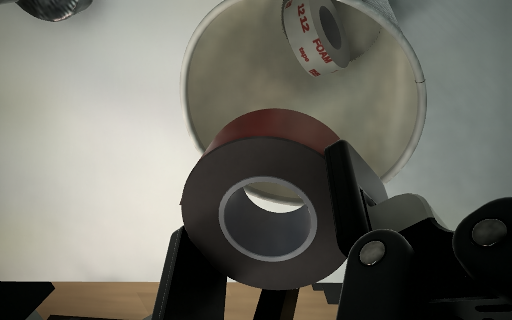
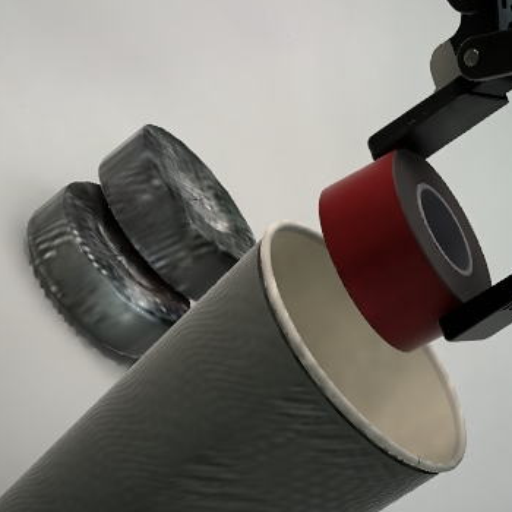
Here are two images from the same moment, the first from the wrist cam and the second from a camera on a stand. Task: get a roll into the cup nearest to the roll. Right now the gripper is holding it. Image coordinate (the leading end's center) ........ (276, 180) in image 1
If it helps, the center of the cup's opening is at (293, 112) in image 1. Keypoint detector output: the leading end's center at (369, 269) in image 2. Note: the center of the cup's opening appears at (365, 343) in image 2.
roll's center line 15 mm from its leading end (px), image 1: (270, 202)
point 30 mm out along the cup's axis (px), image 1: (275, 158)
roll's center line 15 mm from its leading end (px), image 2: (413, 245)
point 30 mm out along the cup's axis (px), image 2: (442, 282)
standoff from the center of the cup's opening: 17.7 mm
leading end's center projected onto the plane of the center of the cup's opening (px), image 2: (323, 305)
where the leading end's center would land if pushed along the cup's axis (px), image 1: (286, 153)

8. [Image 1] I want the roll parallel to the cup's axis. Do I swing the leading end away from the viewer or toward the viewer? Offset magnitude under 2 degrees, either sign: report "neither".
toward

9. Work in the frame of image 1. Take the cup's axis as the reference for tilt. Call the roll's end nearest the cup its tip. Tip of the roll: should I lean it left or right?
Right.

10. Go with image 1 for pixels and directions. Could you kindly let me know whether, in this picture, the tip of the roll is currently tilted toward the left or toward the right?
The tip is tilted toward the left.

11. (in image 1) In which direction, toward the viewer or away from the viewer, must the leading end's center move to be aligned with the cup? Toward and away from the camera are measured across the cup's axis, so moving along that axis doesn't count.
toward
